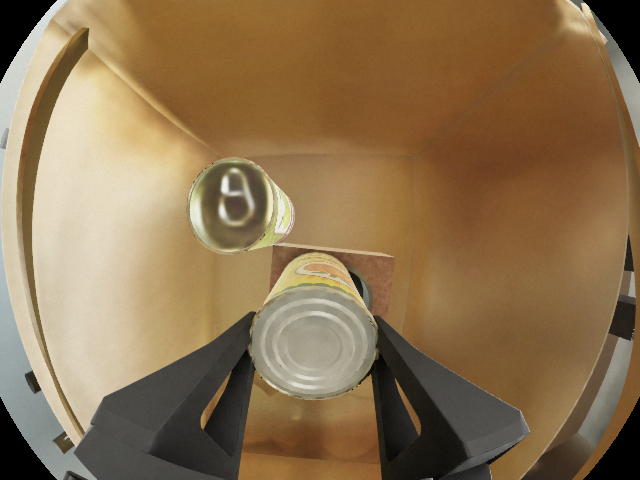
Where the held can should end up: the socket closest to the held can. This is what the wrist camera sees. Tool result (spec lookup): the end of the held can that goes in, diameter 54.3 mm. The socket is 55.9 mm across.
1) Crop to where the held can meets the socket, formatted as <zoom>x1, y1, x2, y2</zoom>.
<zoom>210, 160, 420, 370</zoom>
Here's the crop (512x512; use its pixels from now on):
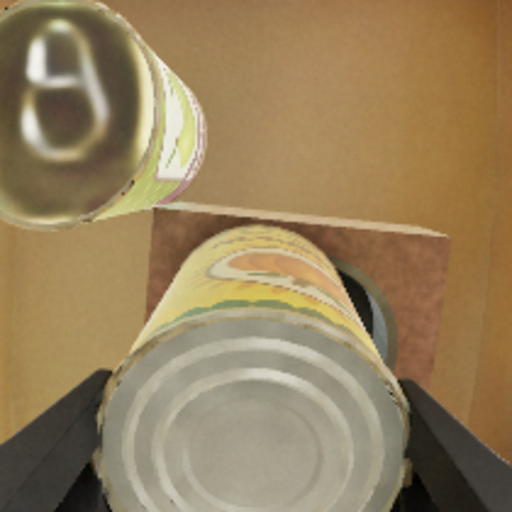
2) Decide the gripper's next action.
Swing the held can's rear end 4 degrees toward the top of the picture, pivoting on its leading end. Move the held can 13.7 mm to the right and 13.3 mm toward the bottom of the picture. Then slide it straight in.
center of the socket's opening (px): [301, 348]
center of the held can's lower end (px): [257, 313]
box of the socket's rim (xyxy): [214, 262, 387, 427]
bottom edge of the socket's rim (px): [300, 428]
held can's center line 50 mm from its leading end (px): [255, 377]
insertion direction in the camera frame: [0.01, -0.02, 1.00]
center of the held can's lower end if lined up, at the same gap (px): [302, 355]
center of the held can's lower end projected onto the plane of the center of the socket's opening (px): [258, 307]
